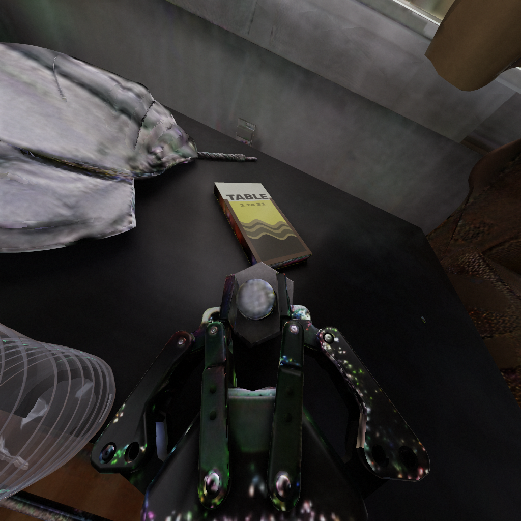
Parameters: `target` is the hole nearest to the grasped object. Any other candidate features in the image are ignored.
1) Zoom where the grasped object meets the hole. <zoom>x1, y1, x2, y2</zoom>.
<zoom>210, 260, 310, 360</zoom>
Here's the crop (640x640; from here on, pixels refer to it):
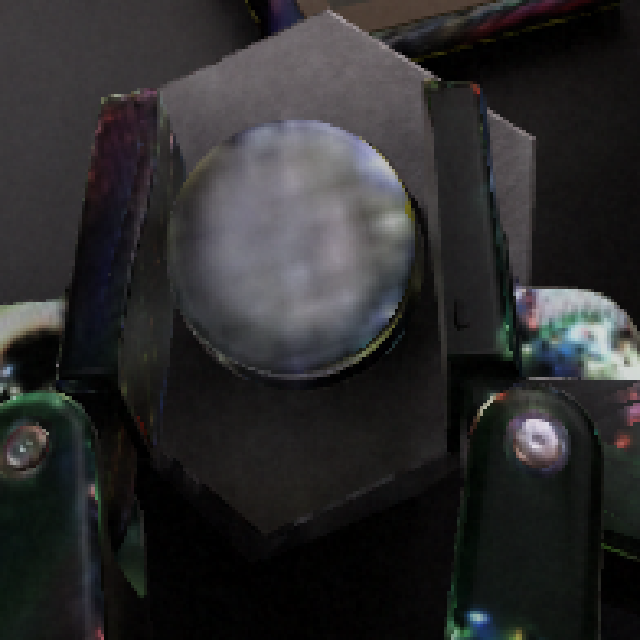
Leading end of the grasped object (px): (301, 261)
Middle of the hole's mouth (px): (298, 251)
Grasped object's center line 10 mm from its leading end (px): (294, 250)
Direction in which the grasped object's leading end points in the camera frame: [0.07, 0.35, 0.93]
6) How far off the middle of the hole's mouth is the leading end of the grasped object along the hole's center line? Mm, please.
Unclear from nearly end-on: probably 0 to 12 mm. A side view would settle it.
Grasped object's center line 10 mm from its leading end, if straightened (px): (287, 248)
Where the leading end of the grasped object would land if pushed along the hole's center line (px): (305, 265)
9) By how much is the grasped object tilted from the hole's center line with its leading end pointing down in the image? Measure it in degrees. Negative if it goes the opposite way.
-2
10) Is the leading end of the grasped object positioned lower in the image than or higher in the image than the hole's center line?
Lower
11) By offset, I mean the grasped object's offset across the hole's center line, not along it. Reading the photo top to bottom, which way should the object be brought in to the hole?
Toward the top
